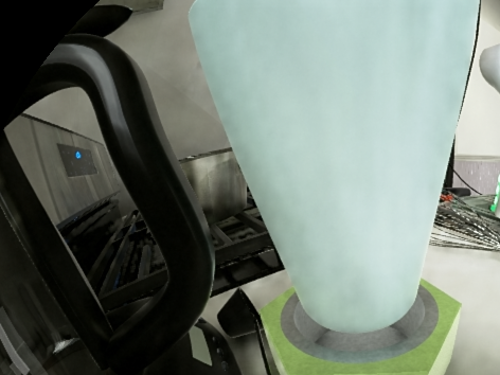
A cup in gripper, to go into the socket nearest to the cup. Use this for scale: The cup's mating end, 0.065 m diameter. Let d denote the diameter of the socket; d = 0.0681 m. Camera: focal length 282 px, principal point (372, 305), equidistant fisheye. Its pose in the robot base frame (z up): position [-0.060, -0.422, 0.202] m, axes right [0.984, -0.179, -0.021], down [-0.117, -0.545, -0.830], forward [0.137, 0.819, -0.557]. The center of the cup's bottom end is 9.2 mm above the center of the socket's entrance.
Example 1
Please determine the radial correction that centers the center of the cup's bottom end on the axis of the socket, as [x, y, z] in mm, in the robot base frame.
[-0.4, 0.0, 0.0]
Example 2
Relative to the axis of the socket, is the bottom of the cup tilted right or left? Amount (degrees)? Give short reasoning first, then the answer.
Bottom at (358, 290)
50 mm back along its center line: (349, 198)
If it were straight, that would be at (353, 191)
The difference has a component of 4.2 px left
At about 2.44 px/mm, that's 4.2 / 2.44 = 1.7 mm
Its rear end leans asin(1.7 / 50) = 2° that way, so its bottom points right
So: right, 2°
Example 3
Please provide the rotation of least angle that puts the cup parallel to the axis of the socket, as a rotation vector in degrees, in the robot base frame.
[-12, 3, 0]
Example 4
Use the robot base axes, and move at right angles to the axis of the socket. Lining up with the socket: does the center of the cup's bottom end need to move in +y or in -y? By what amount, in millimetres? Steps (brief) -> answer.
Move right ≈ -0.4 mm, along [0.99, -0.11, 0.00]
Move away from the camera ≈ -0.1 mm, along [0.11, 0.99, 0.00]
y: -0.4 × -0.11 + -0.1 × 0.99 = -0.1 mm
So: -y, 0.1 mm
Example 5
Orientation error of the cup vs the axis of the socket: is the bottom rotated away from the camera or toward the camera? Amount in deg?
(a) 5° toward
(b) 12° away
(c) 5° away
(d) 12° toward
b
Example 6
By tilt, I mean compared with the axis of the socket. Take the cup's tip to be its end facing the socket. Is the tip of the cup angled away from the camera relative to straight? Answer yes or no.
yes
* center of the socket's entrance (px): (358, 306)
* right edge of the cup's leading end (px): (414, 286)
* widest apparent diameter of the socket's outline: 131 px
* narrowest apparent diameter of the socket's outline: 75 px
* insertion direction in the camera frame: [0.02, 0.83, 0.56]
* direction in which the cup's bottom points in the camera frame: [0.04, 0.69, 0.72]
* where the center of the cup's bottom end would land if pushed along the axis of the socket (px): (359, 306)
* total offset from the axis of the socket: 0.4 mm
